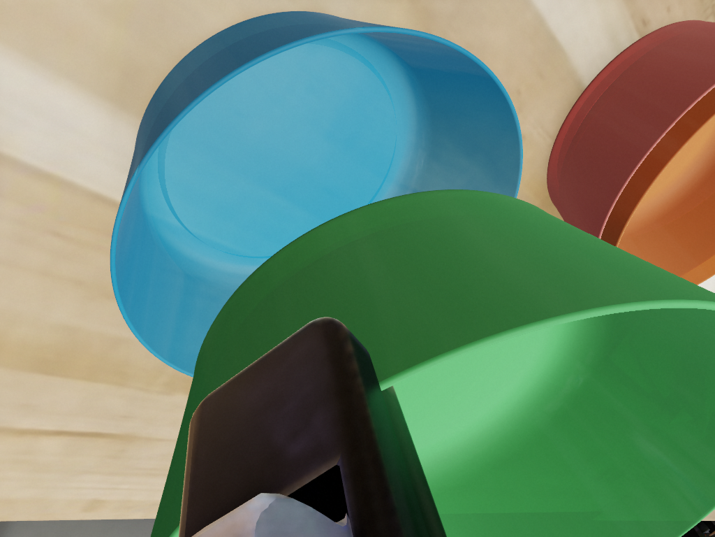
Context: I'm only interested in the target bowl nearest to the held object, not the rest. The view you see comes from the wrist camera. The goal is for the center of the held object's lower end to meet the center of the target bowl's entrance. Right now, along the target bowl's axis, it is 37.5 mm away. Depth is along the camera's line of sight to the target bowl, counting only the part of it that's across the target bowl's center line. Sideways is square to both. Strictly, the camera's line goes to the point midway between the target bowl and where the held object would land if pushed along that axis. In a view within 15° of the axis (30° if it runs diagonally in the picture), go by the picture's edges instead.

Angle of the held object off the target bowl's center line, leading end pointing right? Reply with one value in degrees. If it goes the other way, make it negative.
6
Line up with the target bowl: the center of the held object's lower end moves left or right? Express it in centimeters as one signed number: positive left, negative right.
-0.3
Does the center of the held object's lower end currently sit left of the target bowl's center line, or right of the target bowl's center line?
Left
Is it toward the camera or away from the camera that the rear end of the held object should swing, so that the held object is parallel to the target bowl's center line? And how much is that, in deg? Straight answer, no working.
Away, 7°
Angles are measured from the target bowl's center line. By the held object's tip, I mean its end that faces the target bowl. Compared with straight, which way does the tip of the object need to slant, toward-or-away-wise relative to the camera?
Toward the camera
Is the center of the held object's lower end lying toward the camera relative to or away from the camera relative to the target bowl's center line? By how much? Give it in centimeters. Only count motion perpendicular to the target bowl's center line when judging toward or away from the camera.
Away, 0.5 cm
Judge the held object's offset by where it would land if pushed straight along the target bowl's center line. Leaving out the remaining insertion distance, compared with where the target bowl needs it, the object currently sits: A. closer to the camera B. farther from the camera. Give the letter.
B
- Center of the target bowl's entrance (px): (341, 245)
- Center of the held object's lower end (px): (399, 357)
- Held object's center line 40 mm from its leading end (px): (470, 513)
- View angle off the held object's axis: 53°
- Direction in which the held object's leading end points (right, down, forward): [-0.28, -0.62, 0.74]
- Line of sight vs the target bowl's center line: 47°
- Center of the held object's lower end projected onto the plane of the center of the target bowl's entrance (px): (339, 260)
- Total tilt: 9°
